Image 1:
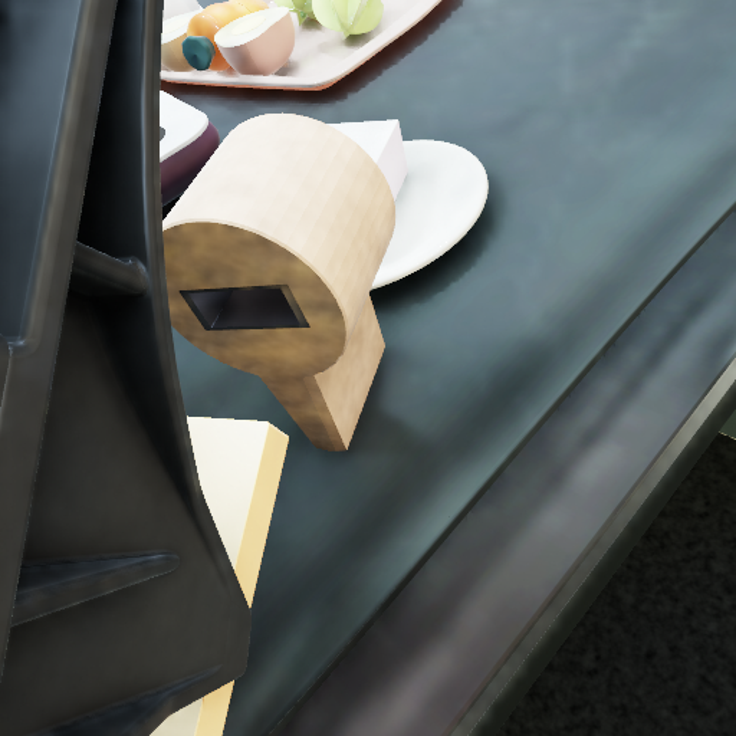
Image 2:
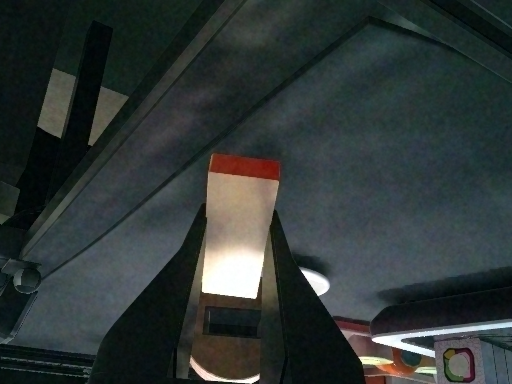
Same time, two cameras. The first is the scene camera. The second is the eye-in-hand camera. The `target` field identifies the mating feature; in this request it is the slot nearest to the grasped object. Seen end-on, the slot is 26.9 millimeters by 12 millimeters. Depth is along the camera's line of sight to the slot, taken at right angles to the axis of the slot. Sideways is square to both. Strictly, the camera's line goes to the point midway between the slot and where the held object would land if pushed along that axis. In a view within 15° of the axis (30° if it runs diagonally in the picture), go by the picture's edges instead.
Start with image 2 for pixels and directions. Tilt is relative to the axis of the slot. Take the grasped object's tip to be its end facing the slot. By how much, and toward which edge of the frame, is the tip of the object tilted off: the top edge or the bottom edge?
18° toward the bottom edge

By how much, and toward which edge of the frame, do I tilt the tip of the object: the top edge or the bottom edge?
18° toward the top edge

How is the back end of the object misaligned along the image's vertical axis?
Tilted up

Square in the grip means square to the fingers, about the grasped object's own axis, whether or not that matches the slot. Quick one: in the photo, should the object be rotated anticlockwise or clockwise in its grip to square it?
It should be rotated anticlockwise in its grip.

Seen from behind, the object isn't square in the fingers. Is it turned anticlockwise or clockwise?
clockwise

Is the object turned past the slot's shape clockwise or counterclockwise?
clockwise

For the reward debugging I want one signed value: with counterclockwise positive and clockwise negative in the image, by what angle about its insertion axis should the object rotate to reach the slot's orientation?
2°

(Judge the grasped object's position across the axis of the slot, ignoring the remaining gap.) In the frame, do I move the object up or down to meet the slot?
down

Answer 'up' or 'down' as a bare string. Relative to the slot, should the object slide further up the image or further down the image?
down

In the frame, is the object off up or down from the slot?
up

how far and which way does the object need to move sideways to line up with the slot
4 mm right

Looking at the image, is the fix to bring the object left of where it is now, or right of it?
The fix is to bring it right.

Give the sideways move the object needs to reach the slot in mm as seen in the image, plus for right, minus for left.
+4 mm
